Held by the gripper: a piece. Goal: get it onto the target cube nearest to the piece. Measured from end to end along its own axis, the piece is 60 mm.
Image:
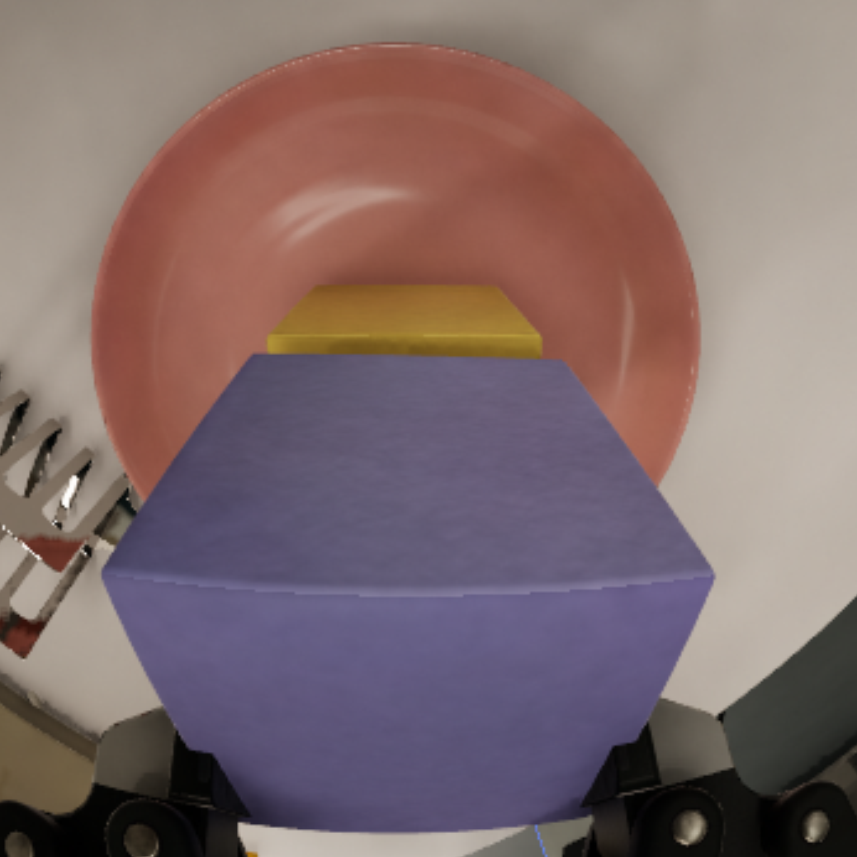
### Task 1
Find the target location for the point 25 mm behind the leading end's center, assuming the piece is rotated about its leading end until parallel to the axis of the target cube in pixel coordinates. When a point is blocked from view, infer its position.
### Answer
(407, 567)

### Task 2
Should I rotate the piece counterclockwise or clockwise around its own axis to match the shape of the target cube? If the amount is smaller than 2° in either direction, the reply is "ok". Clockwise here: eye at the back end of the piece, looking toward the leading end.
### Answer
ok

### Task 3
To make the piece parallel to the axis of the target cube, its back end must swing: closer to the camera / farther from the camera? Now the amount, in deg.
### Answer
2° closer

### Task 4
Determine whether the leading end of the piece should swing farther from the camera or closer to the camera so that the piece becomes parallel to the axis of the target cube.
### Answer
farther

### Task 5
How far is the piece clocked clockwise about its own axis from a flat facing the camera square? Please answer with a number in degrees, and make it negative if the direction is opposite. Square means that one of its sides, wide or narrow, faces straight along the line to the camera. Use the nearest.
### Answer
0

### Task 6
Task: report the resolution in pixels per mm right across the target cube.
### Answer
4.4

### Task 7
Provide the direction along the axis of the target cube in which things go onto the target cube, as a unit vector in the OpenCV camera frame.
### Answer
[-0.11, -0.36, 0.93]

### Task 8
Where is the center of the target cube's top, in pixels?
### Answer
(404, 462)

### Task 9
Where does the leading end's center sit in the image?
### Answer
(406, 489)

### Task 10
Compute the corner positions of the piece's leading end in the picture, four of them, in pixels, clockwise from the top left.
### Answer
(250, 351), (566, 357), (529, 588), (283, 587)

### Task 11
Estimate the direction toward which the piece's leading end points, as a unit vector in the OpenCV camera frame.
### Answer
[-0.10, -0.40, 0.91]
